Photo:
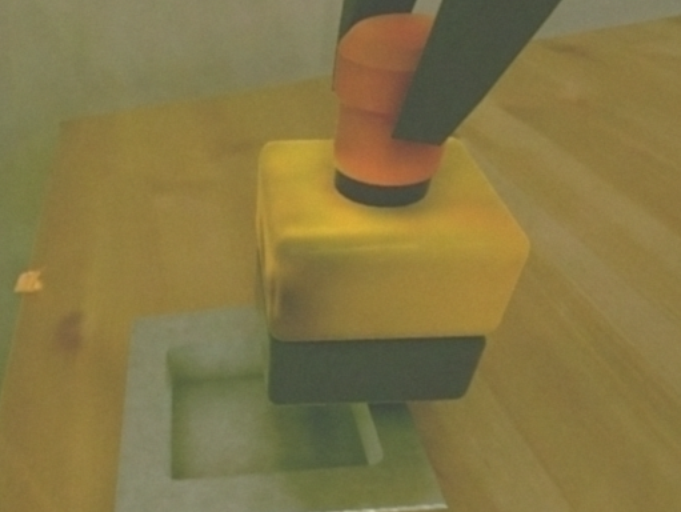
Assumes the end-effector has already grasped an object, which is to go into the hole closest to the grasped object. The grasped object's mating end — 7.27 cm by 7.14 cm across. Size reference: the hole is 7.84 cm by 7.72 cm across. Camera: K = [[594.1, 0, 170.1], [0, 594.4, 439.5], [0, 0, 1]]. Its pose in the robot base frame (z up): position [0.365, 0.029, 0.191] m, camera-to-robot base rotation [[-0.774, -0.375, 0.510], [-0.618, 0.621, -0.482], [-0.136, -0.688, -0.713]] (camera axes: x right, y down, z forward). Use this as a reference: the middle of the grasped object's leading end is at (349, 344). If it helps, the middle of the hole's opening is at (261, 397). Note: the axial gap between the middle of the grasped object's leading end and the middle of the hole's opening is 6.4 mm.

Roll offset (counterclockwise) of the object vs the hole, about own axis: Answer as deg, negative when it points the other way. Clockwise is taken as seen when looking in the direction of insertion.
-1
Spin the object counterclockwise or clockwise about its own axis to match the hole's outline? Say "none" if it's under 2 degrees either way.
none
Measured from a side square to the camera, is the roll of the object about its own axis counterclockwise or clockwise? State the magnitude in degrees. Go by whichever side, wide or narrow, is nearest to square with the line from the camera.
16 degrees counterclockwise
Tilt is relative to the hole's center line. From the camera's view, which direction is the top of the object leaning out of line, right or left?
Right
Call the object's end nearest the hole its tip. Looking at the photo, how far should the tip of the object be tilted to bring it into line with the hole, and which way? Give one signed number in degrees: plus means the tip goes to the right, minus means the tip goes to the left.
4°
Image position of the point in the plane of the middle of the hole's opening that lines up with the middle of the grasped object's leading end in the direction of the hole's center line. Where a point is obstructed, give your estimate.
(348, 356)
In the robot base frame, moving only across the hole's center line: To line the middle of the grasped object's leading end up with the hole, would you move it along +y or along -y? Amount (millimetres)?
38 mm +y
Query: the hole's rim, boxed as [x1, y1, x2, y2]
[163, 328, 386, 481]
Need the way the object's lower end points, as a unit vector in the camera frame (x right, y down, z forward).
[0.08, 0.67, 0.74]
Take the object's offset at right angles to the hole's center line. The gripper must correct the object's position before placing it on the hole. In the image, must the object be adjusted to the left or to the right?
To the left
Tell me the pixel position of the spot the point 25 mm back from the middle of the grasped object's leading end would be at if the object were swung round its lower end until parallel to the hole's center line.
(354, 290)
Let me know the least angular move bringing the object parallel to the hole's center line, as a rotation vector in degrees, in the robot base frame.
[-1, 4, 0]
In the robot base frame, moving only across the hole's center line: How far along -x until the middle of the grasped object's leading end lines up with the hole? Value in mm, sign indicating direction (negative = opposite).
-17
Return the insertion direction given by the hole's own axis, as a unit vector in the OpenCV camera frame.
[0.14, 0.69, 0.71]
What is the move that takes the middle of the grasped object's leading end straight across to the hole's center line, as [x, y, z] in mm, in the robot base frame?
[17.2, 38.3, 0.0]
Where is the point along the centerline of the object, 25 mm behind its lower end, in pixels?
(359, 291)
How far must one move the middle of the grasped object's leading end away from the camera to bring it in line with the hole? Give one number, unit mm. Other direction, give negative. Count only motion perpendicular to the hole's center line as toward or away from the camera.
-25
